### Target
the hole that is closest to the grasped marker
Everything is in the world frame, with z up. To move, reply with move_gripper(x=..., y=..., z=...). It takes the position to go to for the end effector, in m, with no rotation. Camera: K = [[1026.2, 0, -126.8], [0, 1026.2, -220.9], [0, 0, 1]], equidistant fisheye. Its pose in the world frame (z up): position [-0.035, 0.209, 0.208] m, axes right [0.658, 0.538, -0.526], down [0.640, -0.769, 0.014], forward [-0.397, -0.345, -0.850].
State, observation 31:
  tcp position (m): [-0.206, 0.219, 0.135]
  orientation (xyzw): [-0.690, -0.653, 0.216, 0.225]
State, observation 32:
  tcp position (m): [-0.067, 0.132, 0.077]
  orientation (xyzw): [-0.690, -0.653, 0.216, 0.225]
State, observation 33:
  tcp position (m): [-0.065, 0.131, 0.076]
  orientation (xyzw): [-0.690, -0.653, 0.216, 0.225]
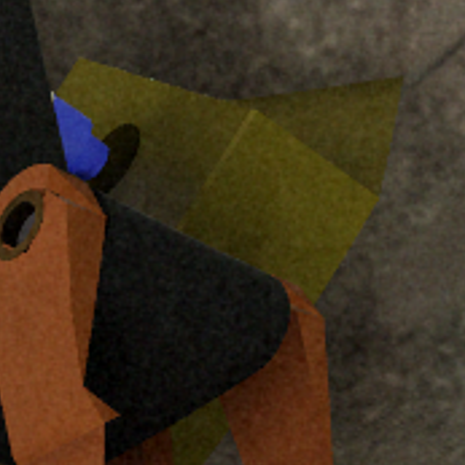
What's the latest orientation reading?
[-0.690, -0.653, 0.216, 0.225]
